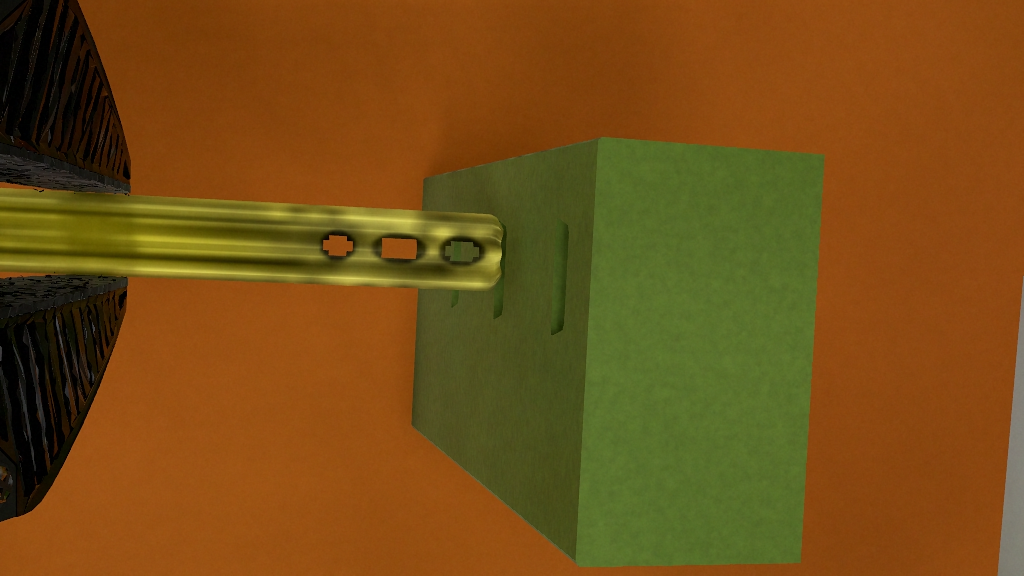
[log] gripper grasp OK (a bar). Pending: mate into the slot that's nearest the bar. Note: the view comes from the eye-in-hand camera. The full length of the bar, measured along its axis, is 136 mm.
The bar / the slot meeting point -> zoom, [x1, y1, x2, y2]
[150, 20, 620, 490]
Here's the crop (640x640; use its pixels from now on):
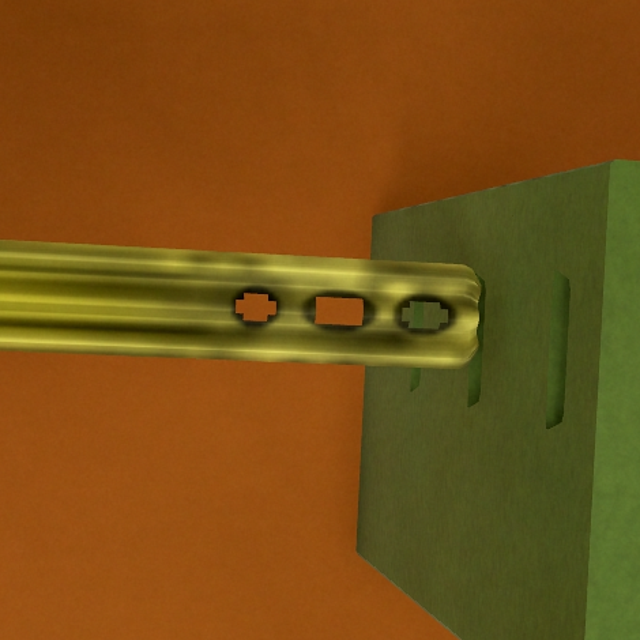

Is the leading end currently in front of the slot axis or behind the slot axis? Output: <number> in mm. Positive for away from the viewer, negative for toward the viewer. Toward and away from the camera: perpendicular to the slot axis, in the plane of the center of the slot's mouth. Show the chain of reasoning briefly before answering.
Leading end at [478, 317], slot at [476, 340]
Gap along the axis ≈ 2.6 mm
Pushed straight in, it lands at [498, 318]
Its miss has a component of 20.2 px toward the viewer
Scale that way ≈ 1.95 px/mm
Offset = 20.2 / 1.95 = 10.4 mm
Final answer: -10.4

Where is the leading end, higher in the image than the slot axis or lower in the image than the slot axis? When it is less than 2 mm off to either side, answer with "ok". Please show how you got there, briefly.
Leading end at [478, 317], slot at [476, 340]
Gap along the axis ≈ 2.6 mm
Pushed straight in, it lands at [498, 318]
Its miss has a component of 23.2 px toward the top of the picture
Scale that way ≈ 7.56 px/mm
Offset = 23.2 / 7.56 = 3.1 mm
Final answer: higher

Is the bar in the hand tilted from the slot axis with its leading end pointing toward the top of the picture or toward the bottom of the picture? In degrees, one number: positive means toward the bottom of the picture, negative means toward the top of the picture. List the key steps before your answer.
Leading end at [478, 317]
50 mm back along its center line: [78, 299]
If it were straight, that would be at [79, 297]
The difference has a component of 1.5 px toward the bottom of the picture
At about 8.23 px/mm, that's 1.5 / 8.23 = 0.2 mm
Its rear end leans asin(0.2 / 50) = 0° that way
Final answer: 0

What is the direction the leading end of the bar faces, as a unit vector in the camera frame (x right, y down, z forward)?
[0.97, 0.04, 0.22]

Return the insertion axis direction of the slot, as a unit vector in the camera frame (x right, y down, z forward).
[0.96, 0.04, 0.26]
